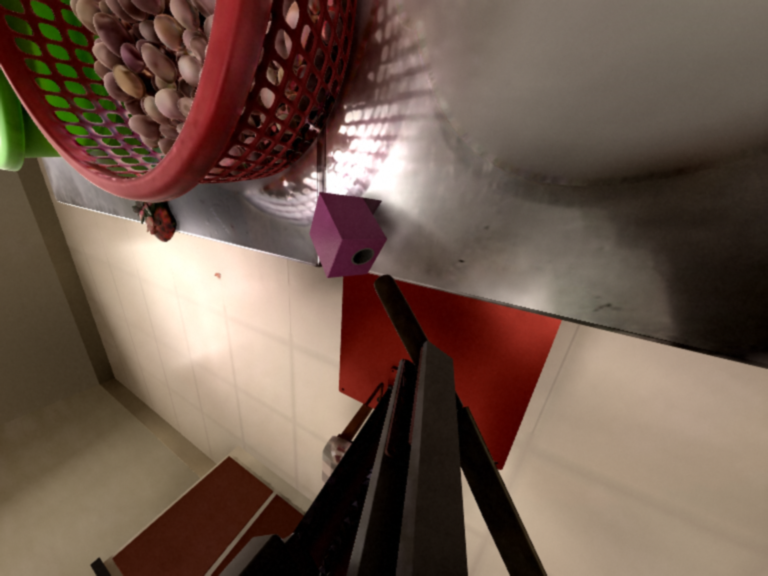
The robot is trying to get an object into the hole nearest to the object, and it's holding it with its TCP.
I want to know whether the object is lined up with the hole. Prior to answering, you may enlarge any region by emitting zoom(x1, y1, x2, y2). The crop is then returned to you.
zoom(310, 210, 460, 360)
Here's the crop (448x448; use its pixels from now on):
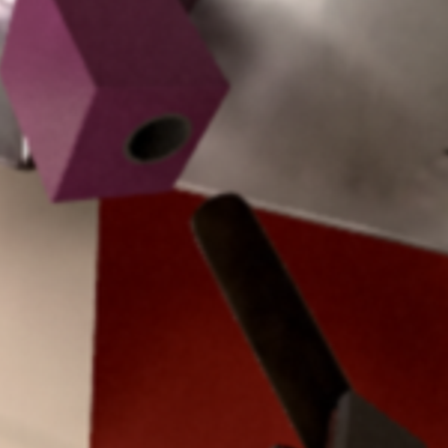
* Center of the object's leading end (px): (215, 208)
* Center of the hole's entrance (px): (158, 139)
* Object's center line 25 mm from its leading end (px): (259, 290)
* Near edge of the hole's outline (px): (149, 123)
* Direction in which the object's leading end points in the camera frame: [-0.42, -0.79, 0.44]
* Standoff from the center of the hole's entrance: 28 mm
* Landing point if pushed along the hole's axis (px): (172, 127)
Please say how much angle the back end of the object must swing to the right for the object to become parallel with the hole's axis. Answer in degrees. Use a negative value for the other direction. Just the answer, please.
0
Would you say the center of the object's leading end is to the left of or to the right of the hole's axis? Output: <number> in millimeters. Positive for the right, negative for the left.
5
